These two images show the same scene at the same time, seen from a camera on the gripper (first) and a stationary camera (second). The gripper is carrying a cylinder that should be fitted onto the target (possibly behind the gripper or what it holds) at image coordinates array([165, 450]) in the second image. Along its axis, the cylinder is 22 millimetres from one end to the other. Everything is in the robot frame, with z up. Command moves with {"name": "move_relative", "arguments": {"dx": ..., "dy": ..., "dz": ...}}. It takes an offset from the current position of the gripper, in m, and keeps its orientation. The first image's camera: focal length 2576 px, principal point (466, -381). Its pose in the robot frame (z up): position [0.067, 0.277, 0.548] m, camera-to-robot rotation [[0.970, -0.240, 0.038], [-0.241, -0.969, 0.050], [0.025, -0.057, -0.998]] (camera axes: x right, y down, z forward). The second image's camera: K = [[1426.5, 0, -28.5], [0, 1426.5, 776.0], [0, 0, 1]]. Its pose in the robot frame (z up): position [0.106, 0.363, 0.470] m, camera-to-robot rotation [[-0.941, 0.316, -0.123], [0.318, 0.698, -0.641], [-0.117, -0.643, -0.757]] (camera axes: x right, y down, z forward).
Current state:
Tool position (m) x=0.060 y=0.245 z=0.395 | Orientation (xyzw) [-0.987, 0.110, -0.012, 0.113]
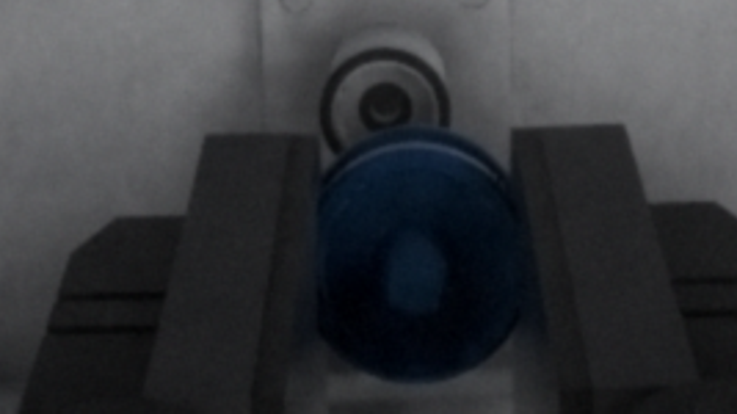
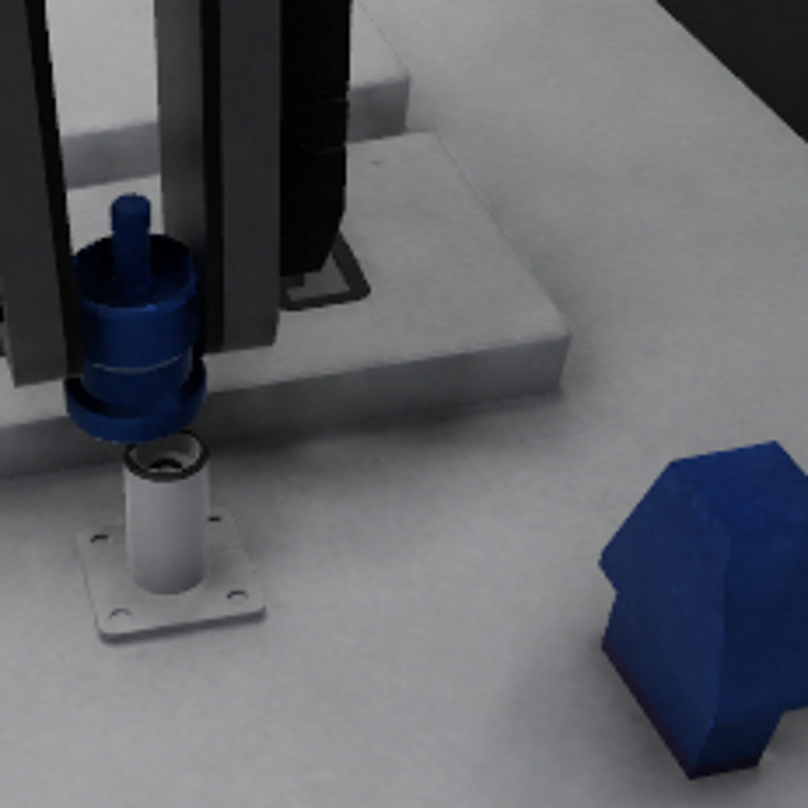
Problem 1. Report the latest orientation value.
[-0.987, 0.110, -0.012, 0.113]
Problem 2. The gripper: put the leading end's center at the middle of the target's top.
{"name": "move_relative", "arguments": {"dx": 0.000, "dy": 0.008, "dz": -0.001}}
